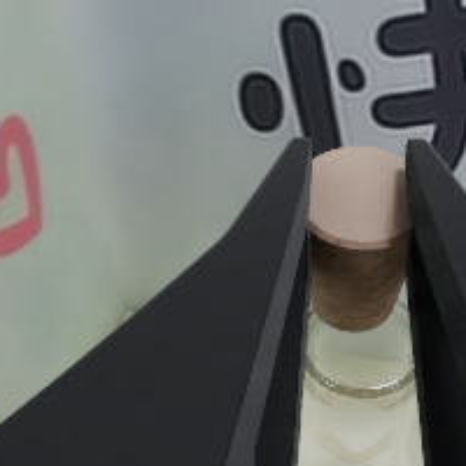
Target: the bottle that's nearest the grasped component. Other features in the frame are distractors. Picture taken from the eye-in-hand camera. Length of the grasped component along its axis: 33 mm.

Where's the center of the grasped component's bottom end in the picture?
(352, 298)
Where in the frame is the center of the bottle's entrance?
(363, 339)
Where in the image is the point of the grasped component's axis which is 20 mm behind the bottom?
(357, 240)
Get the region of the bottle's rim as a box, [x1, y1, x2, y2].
[310, 297, 415, 383]
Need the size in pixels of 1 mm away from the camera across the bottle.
3.9
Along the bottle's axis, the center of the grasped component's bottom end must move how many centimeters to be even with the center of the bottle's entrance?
1.36 cm
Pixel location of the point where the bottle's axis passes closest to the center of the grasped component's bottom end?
(366, 306)
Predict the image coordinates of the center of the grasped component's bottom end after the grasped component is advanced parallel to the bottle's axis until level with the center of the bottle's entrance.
(350, 332)
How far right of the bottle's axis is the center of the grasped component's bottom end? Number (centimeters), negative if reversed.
-0.28
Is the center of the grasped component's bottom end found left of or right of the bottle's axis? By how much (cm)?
0.28 cm left
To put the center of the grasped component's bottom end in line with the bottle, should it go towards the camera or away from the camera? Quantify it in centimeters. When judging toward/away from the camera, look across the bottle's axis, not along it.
0.15 cm towards
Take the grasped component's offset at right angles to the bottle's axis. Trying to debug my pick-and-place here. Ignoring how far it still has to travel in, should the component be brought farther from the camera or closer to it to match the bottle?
Closer
